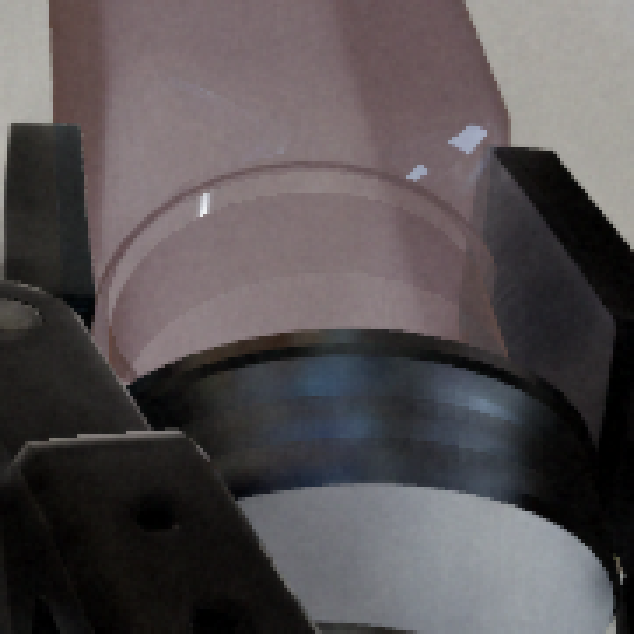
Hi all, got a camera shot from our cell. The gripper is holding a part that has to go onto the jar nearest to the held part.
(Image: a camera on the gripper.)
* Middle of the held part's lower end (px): [323, 482]
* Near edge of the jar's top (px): [294, 274]
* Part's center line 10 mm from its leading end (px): [335, 598]
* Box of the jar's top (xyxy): [116, 275, 517, 554]
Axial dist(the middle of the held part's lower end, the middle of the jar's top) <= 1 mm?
No
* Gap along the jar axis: 13.2 mm
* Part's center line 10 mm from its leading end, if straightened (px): [338, 585]
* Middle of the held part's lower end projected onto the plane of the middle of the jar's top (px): [305, 363]
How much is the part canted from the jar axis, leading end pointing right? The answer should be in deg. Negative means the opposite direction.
2
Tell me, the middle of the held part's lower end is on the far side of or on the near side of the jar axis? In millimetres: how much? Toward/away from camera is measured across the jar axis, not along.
Near side, 7.8 mm
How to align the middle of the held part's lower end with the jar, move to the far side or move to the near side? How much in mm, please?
Far side, 7.8 mm
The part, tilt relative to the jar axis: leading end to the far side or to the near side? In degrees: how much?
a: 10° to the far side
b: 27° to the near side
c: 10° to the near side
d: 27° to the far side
c
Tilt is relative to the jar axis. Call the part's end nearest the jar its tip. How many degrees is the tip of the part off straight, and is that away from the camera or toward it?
10°, toward the camera
